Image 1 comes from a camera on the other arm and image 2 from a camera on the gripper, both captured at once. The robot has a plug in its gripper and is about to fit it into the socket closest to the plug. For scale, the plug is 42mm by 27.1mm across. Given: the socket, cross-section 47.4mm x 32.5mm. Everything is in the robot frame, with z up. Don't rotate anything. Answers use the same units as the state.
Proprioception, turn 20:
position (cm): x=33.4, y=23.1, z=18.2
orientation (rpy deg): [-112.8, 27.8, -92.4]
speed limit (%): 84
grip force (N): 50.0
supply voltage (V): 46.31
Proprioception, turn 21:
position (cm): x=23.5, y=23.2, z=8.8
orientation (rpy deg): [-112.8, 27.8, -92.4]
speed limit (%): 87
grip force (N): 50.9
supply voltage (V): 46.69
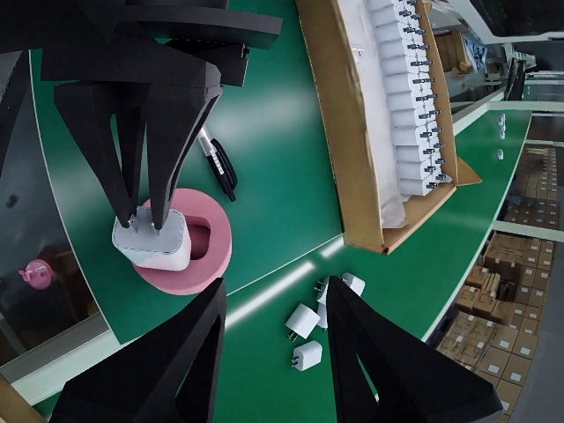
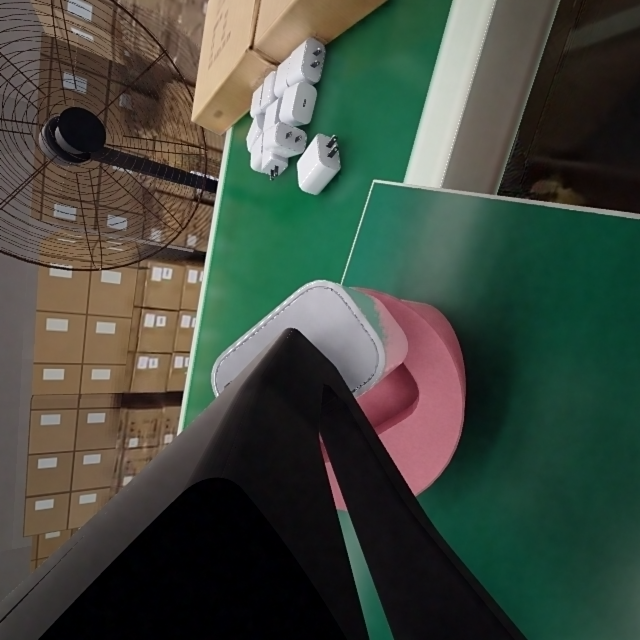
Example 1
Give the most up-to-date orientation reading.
[-112.8, 27.8, -92.4]
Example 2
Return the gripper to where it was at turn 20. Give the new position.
x=33.4, y=23.1, z=18.2
